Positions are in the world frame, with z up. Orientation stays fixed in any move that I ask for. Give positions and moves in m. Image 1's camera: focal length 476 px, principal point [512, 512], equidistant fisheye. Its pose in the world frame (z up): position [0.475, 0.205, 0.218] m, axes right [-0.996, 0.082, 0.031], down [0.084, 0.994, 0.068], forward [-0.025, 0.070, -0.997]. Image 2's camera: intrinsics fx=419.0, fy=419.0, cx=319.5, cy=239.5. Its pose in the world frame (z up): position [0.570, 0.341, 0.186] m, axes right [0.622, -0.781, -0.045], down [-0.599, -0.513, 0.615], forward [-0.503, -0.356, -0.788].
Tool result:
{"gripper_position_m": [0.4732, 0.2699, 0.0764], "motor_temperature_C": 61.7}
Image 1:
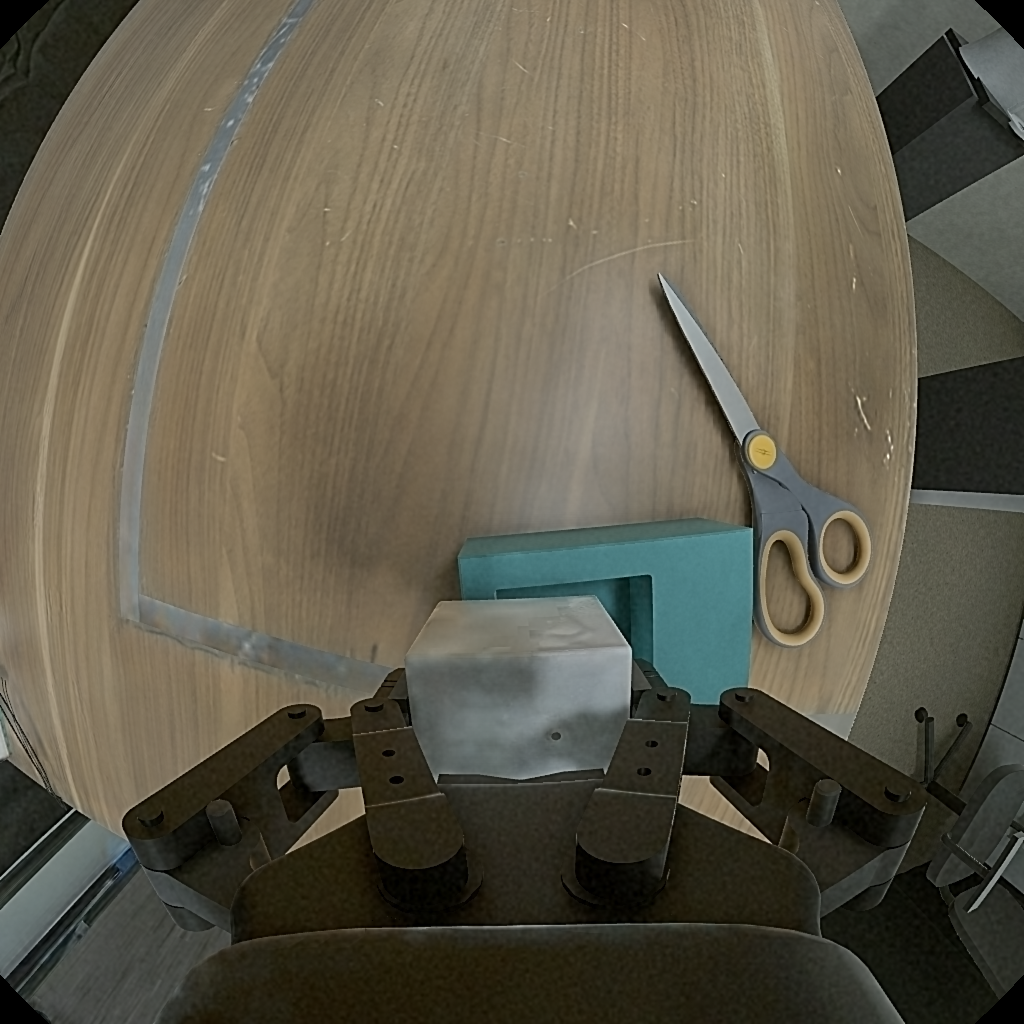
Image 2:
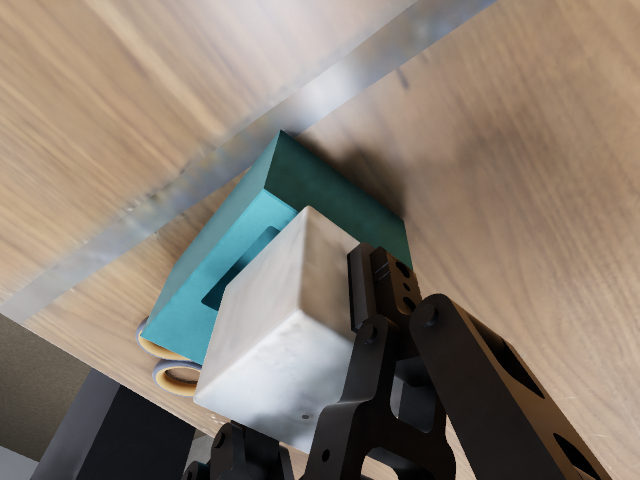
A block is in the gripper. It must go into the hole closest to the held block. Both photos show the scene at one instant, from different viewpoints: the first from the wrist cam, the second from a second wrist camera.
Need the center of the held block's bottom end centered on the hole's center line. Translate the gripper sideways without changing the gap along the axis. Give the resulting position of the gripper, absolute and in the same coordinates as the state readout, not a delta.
[0.4512, 0.2700, 0.0764]
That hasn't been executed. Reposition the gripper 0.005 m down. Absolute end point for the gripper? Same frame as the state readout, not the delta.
[0.4732, 0.2699, 0.0714]
